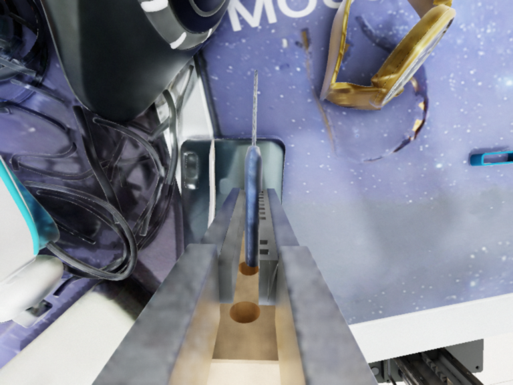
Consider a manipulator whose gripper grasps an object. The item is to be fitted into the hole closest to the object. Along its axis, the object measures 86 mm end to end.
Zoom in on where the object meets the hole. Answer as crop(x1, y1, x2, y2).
crop(190, 160, 320, 290)
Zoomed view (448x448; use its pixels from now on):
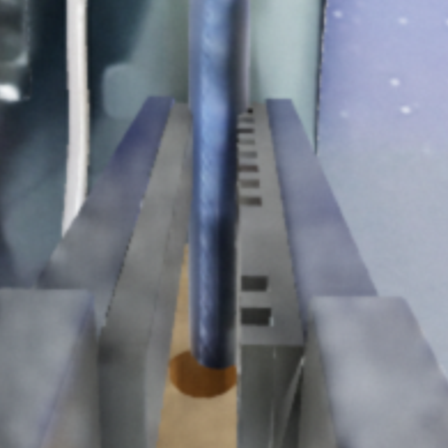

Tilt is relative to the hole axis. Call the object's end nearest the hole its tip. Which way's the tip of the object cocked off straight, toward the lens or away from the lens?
Away

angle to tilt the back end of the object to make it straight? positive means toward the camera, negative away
-3.6°

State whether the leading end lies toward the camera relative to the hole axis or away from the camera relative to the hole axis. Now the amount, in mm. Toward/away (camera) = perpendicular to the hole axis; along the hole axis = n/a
Away, 4.7 mm

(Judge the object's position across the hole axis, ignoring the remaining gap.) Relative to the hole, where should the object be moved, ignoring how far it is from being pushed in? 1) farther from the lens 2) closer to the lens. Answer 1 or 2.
2

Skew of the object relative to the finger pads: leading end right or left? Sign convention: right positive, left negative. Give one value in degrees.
0.6

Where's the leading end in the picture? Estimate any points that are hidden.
[217, 349]

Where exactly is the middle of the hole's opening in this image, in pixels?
[204, 371]

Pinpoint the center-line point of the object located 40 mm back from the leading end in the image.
[220, 67]

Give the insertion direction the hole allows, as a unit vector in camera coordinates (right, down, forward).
[-0.02, 0.99, 0.11]

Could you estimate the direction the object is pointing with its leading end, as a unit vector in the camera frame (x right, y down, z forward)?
[-0.01, 0.99, 0.17]

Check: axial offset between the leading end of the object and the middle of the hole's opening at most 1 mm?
Yes

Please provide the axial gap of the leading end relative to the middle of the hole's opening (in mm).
0.8 mm

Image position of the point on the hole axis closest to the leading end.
[204, 365]

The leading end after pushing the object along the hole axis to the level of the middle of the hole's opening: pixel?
[217, 355]
